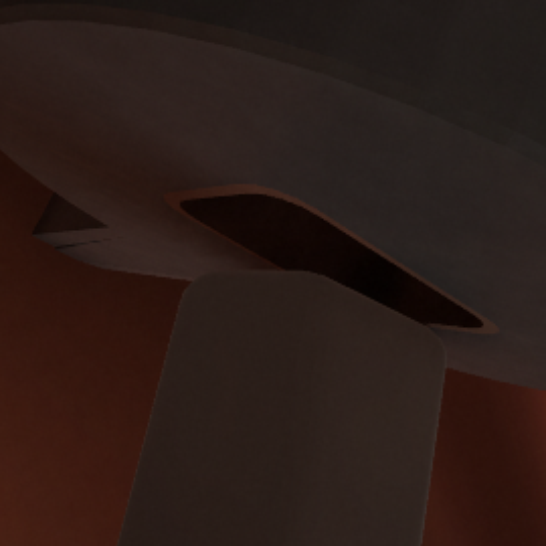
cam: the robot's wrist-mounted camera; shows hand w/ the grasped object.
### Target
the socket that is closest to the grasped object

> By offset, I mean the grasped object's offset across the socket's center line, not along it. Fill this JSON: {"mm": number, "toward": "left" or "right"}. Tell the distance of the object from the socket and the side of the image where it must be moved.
{"mm": 1, "toward": "left"}
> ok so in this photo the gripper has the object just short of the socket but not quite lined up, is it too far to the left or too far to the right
too far to the right
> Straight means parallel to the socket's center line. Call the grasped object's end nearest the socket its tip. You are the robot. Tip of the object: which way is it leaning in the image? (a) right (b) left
b
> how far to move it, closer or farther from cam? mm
closer, 6 mm
